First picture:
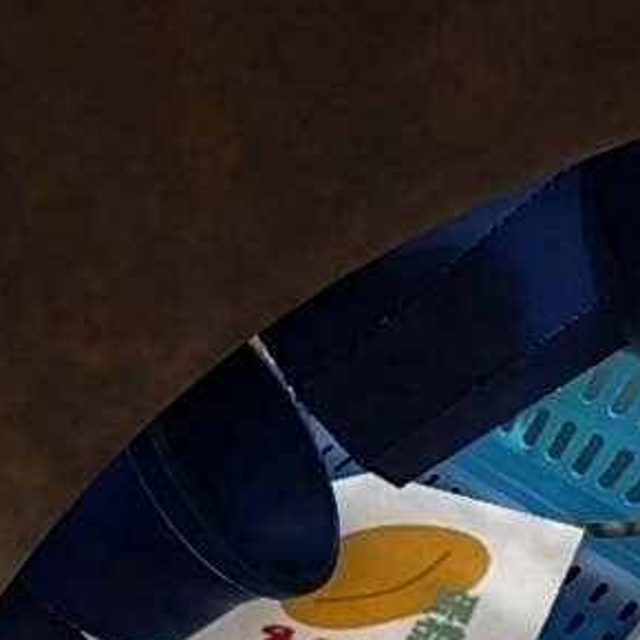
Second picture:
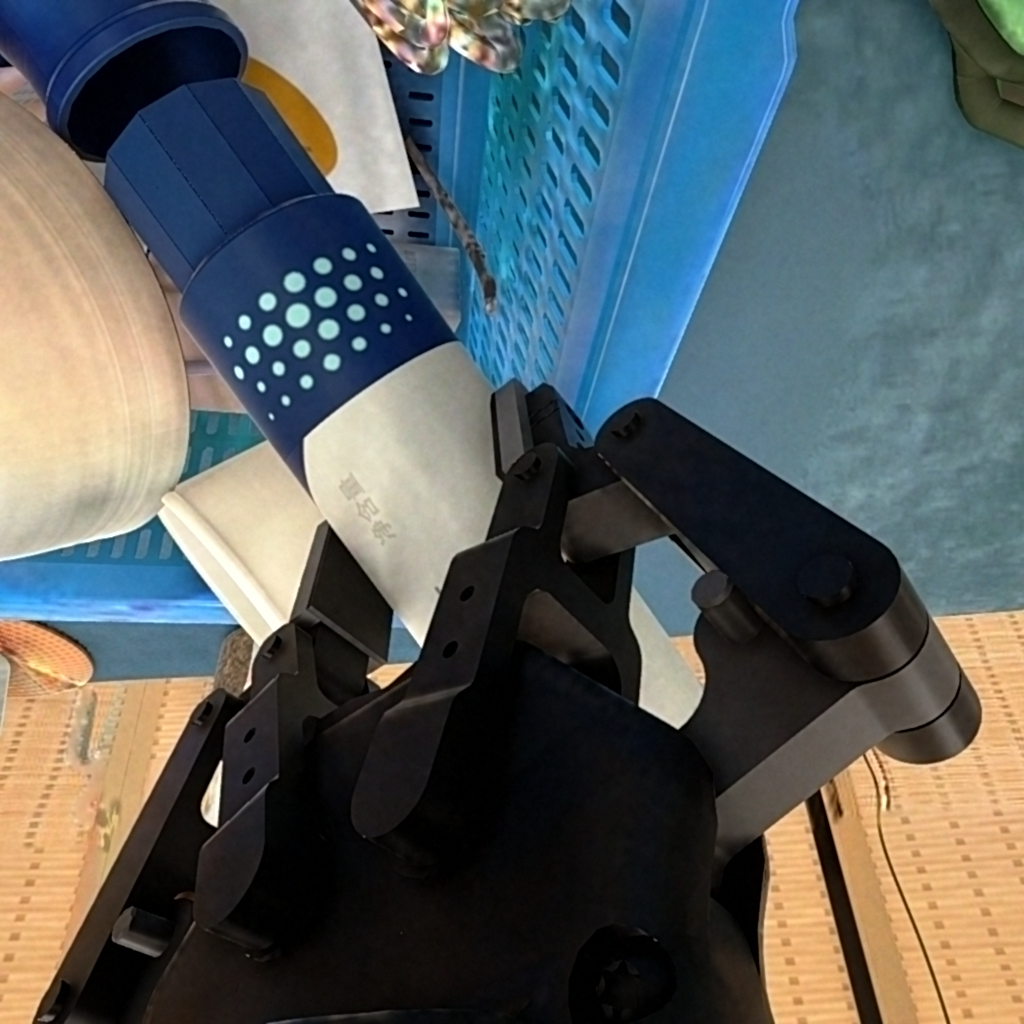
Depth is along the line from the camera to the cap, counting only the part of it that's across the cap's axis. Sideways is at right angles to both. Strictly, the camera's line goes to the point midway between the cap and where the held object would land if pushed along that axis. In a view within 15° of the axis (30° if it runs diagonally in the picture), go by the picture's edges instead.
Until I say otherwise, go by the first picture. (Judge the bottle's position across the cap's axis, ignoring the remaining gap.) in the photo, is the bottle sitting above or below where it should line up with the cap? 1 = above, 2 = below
1
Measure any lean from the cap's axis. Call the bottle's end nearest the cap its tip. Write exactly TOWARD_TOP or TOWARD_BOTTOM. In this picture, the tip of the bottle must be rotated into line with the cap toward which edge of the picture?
TOWARD_TOP
